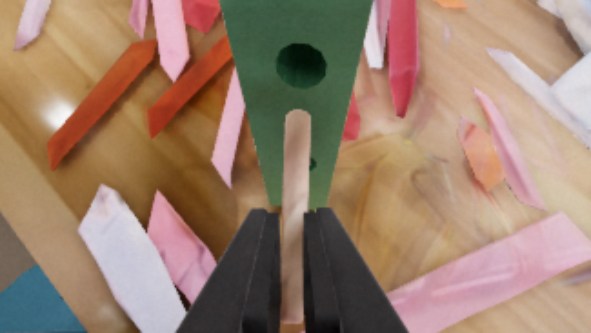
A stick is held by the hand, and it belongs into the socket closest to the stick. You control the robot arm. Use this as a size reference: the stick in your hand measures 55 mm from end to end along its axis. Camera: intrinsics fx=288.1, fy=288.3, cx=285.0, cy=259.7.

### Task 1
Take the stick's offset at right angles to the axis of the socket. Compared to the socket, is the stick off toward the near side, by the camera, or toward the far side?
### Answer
Toward the far side, 6.2 mm.
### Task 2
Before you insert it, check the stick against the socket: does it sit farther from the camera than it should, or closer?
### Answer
Farther
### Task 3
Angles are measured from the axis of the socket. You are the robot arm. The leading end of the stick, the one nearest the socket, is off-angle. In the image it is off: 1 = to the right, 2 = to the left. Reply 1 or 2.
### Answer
2
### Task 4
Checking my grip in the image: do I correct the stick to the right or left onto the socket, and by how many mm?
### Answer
Left, 1.2 mm
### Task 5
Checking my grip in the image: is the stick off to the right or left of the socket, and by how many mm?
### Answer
Right, 1.2 mm
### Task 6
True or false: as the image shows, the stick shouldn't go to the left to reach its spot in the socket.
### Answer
False
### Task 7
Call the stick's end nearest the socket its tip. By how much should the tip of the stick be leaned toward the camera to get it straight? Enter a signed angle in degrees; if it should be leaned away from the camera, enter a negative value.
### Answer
-12°
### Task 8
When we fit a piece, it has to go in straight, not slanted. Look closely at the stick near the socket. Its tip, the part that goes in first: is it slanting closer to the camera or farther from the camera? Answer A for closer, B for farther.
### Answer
A
